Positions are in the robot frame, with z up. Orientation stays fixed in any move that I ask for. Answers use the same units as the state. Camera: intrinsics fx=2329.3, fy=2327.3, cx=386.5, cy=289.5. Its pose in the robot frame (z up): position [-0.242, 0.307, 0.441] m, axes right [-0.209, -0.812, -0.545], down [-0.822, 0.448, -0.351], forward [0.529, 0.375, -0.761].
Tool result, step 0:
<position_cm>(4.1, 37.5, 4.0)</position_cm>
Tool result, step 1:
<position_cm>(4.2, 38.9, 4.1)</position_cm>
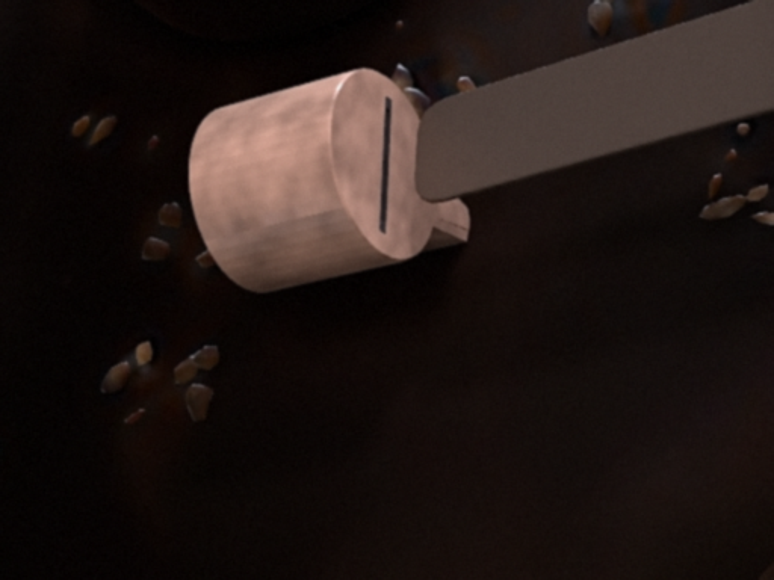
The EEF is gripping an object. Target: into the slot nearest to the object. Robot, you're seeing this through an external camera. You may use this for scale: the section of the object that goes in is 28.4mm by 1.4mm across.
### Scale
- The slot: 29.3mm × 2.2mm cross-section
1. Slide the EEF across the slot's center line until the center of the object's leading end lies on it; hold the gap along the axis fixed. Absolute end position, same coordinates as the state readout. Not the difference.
(4.2, 38.9, 4.1)

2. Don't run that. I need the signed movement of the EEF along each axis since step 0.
(0.1, 1.4, 0.1)
